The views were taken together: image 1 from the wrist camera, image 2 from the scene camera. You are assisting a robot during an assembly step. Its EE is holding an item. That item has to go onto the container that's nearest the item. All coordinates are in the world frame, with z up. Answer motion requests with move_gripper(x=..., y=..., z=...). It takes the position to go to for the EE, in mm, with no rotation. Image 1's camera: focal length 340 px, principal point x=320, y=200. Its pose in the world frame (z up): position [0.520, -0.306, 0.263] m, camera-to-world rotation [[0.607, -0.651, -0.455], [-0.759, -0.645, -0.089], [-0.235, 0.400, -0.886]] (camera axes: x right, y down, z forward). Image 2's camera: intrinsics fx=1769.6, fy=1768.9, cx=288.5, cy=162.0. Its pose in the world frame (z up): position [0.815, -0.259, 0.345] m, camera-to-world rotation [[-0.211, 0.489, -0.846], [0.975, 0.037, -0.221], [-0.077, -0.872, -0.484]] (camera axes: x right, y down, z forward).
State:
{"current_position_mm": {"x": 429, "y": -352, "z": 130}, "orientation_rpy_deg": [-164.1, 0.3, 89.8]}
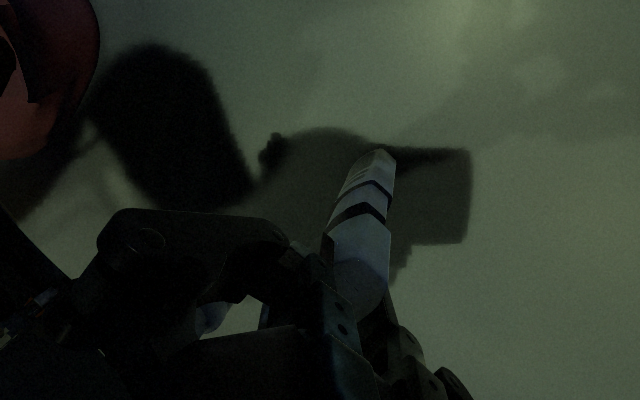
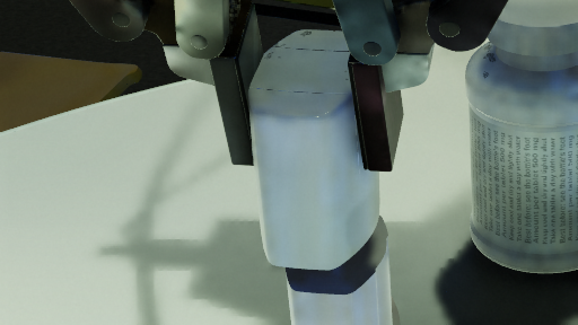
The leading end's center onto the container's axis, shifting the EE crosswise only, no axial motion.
move_gripper(x=433, y=-348, z=130)
